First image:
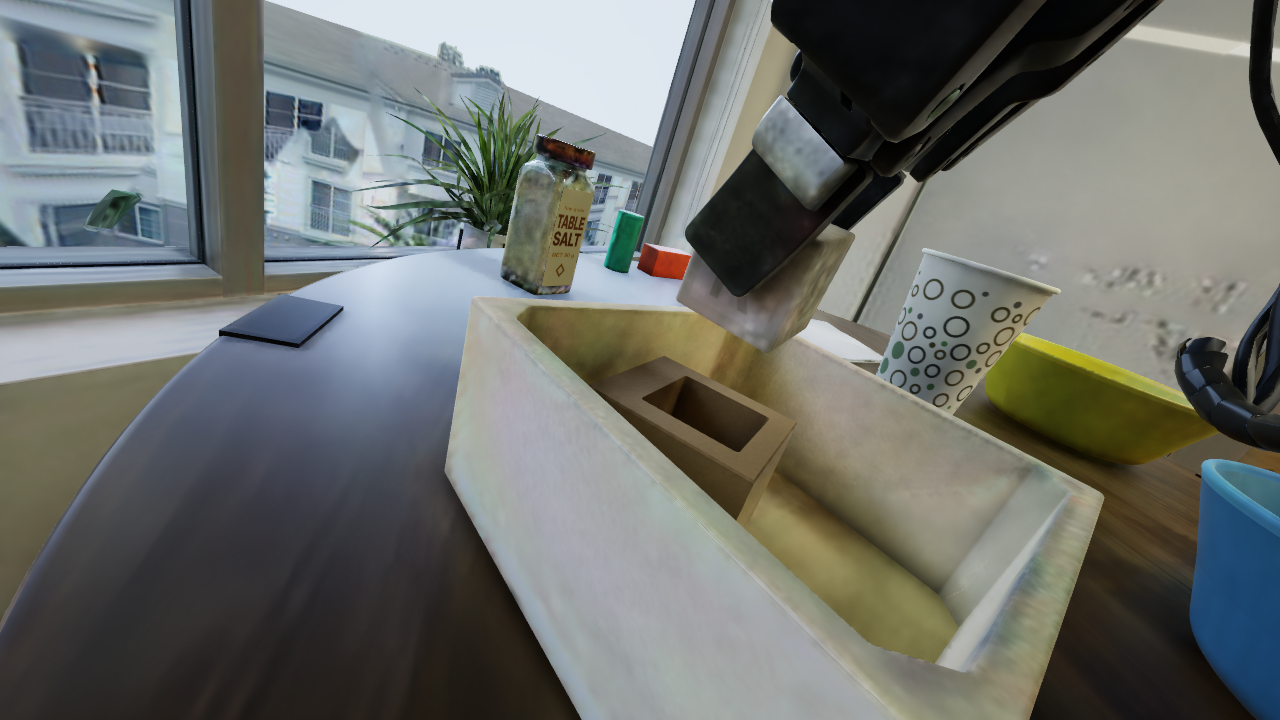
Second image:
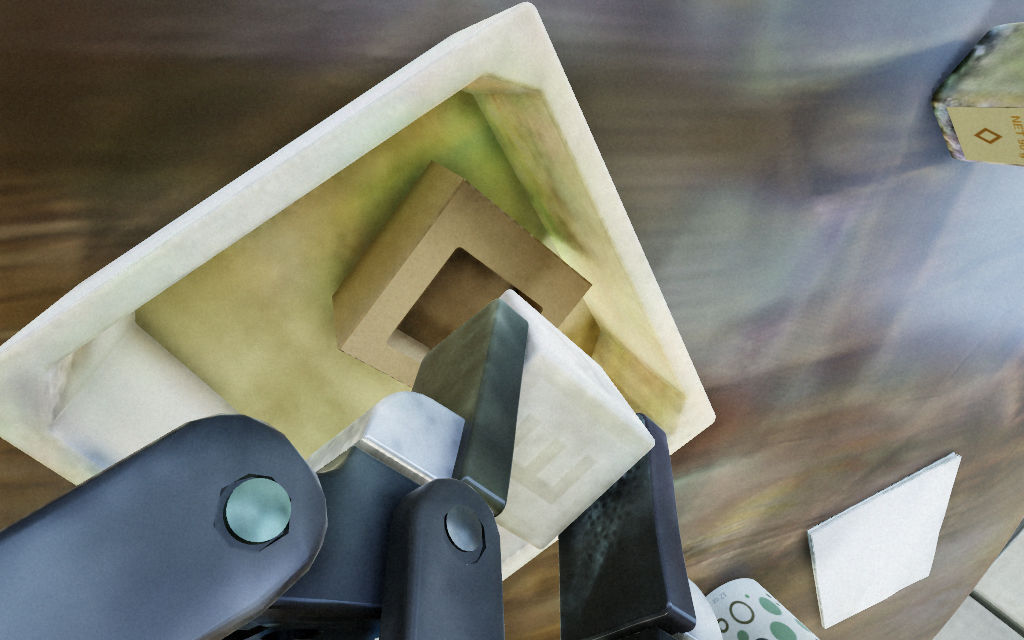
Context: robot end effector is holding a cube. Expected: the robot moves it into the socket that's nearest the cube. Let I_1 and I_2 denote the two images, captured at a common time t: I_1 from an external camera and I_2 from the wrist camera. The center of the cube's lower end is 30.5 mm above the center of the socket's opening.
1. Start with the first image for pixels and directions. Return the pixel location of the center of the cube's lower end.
(742, 315)
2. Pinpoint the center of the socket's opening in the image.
(708, 409)
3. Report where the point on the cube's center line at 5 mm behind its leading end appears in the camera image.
(749, 300)
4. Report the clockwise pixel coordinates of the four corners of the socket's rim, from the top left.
(640, 398), (685, 375), (770, 418), (738, 453)
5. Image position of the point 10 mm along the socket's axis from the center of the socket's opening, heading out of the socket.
(719, 380)
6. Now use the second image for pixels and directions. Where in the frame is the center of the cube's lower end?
(510, 376)
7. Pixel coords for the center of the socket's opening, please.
(468, 325)
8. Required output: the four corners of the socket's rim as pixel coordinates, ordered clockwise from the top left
(458, 245), (544, 308), (476, 394), (384, 343)
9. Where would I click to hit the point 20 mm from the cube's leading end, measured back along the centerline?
(529, 427)
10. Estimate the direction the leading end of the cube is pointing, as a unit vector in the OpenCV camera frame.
[-0.18, -0.37, 0.91]
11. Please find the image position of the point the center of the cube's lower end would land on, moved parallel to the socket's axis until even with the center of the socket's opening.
(473, 323)
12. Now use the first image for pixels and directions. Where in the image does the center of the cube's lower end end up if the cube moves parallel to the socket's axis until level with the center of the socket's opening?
(706, 406)
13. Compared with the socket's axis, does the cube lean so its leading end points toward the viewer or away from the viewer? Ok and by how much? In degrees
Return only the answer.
away, 8.8°
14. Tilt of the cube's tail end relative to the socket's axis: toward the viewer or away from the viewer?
toward
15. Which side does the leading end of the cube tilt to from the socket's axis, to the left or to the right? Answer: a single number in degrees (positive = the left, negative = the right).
2.8
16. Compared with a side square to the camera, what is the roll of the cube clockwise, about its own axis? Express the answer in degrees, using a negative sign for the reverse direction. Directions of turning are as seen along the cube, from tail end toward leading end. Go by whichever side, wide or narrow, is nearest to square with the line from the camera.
17.4
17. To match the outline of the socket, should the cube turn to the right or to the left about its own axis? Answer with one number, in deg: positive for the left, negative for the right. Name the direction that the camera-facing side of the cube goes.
-3.7
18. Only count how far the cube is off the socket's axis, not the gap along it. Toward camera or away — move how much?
1.2 mm toward the camera.
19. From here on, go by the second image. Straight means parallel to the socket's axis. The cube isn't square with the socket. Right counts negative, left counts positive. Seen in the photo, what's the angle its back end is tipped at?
9.2°
